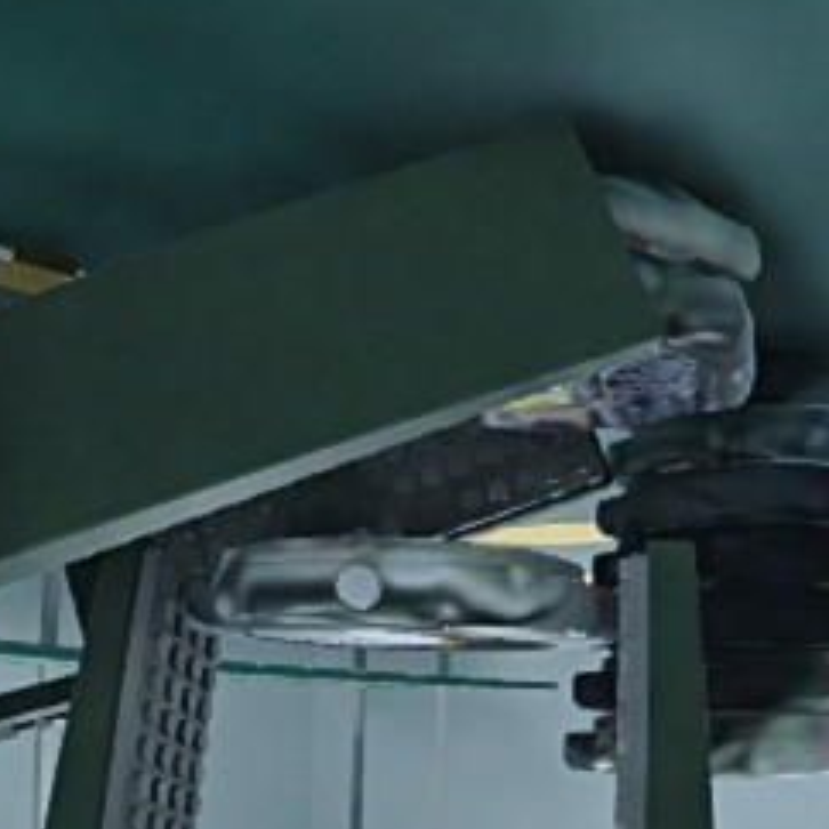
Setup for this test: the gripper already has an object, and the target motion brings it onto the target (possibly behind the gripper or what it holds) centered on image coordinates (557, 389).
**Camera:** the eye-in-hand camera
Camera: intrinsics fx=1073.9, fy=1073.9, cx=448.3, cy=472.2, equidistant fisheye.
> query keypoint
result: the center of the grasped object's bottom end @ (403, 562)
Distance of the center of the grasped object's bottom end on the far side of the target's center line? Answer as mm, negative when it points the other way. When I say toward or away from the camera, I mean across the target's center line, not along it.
4
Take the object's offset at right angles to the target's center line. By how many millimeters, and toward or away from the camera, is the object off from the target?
4 mm away from the camera.
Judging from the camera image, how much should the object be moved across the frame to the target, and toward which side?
18 mm toward the right
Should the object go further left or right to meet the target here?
right
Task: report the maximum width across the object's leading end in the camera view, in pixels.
362
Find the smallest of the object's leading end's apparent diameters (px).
48
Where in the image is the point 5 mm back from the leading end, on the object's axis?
(401, 604)
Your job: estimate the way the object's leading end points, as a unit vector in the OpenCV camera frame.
[0.03, -0.98, 0.21]
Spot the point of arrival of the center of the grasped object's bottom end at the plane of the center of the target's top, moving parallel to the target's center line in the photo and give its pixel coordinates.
(408, 397)
